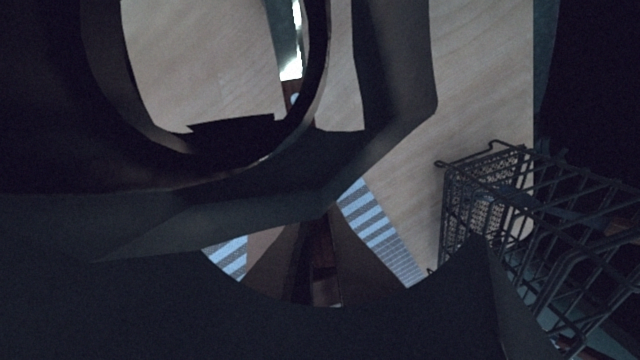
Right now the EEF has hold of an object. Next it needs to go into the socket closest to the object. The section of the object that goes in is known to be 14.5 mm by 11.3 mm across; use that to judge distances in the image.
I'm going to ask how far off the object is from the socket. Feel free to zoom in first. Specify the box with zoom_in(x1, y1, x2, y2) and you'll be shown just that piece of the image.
zoom_in(280, 200, 380, 300)
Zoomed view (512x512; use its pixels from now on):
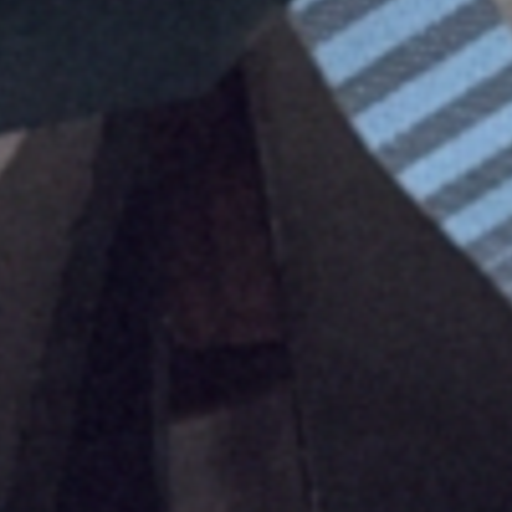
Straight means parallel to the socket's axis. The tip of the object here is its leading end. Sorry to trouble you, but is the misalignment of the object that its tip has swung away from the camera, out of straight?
No
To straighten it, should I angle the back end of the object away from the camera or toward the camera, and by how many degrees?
Toward the camera, 15 degrees
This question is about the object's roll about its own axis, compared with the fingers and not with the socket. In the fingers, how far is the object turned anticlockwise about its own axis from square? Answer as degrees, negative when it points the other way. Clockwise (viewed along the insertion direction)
0
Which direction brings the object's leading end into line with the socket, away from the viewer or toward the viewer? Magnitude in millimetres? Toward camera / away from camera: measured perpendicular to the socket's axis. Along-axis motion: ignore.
away, 2.3 mm
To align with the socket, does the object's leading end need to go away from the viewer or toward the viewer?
away
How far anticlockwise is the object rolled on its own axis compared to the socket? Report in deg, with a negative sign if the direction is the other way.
-12
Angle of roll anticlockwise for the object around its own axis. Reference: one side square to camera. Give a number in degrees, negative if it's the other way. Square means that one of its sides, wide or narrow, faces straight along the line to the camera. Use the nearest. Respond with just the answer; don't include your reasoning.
-5
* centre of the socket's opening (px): (221, 332)
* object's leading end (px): (237, 318)
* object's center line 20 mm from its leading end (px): (211, 168)
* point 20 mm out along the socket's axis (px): (195, 220)
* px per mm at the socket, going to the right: 8.5
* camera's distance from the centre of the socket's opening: 14.3 cm
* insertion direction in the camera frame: [0.15, 0.82, 0.55]
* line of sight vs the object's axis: 51 degrees
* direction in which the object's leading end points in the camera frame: [0.15, 0.93, 0.32]
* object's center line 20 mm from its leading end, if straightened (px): (212, 201)
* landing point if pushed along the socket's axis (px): (243, 344)
